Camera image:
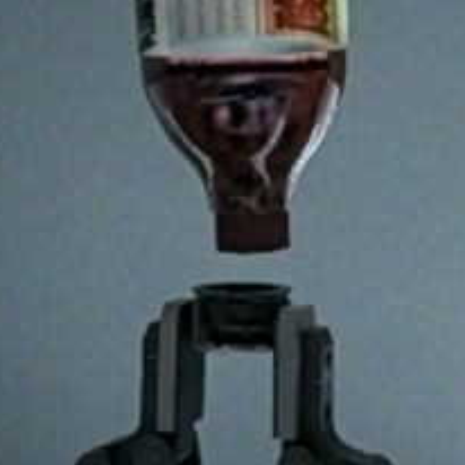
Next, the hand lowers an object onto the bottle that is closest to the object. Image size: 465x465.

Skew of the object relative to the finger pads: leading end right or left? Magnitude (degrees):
1 degree left
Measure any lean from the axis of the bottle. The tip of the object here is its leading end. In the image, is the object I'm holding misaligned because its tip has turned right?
Yes
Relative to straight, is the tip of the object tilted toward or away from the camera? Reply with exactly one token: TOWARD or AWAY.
AWAY
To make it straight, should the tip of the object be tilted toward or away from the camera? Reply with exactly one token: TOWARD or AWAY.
TOWARD
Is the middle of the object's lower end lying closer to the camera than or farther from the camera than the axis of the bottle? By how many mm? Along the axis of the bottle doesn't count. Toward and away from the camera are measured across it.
Unclear from this view: probably between 23.0 mm closer and 7.0 mm closer. A closer look or another angle would help.
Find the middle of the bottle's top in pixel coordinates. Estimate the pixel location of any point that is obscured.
(252, 247)
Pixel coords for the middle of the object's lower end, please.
(242, 287)
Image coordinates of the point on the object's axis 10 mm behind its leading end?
(241, 320)
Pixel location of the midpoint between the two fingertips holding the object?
(239, 327)
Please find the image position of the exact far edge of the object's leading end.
(241, 282)
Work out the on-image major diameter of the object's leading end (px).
99
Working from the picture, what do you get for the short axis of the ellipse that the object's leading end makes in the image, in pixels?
12
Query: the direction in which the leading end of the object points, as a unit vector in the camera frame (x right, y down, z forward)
[0.02, -1.00, -0.07]
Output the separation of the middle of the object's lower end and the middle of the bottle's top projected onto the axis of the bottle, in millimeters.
9.4
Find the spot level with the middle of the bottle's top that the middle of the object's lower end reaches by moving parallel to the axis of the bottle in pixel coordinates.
(240, 257)
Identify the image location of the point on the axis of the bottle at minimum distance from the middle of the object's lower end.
(254, 277)
